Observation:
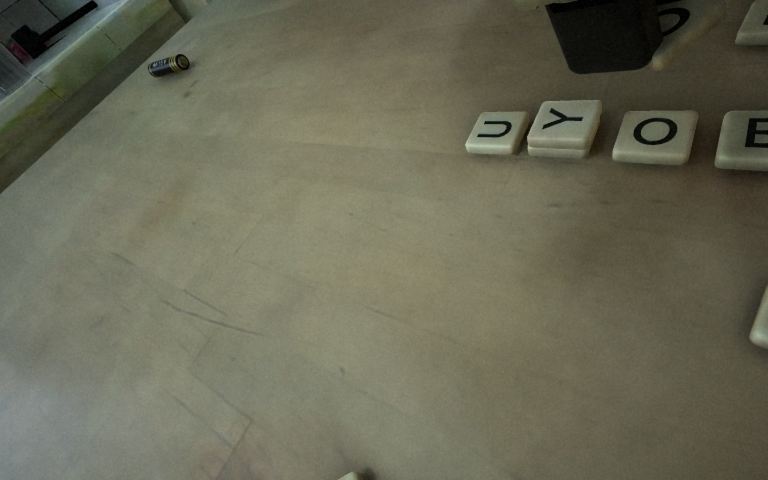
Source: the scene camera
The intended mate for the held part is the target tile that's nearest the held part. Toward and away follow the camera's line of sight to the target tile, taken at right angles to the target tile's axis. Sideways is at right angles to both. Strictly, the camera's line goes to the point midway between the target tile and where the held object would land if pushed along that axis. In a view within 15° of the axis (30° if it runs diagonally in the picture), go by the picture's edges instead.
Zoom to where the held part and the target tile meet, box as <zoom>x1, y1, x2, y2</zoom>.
<zoom>508, 0, 768, 260</zoom>
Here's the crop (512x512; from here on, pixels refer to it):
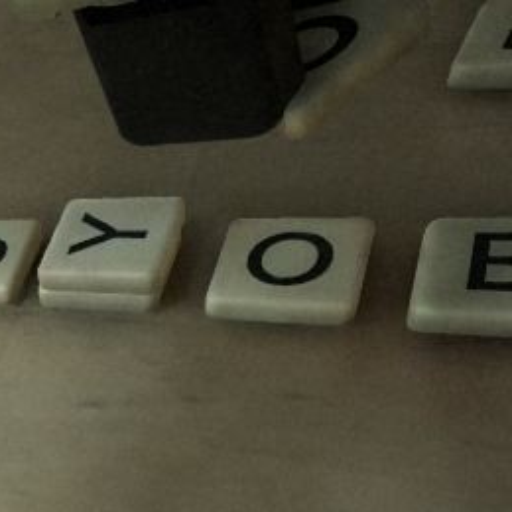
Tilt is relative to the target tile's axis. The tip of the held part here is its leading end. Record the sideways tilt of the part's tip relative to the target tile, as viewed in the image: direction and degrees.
Right, 16.0°
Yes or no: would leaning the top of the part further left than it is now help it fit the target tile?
no
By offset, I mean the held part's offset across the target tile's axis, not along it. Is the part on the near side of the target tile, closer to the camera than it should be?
No
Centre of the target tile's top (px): (289, 257)
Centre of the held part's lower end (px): (305, 77)
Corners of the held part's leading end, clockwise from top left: (193, 119), (307, 19), (441, 27), (303, 143)
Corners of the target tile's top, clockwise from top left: (230, 215), (378, 213), (357, 306), (203, 299)
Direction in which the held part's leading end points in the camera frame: [0.62, 0.54, 0.56]
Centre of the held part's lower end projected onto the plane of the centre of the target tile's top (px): (285, 228)
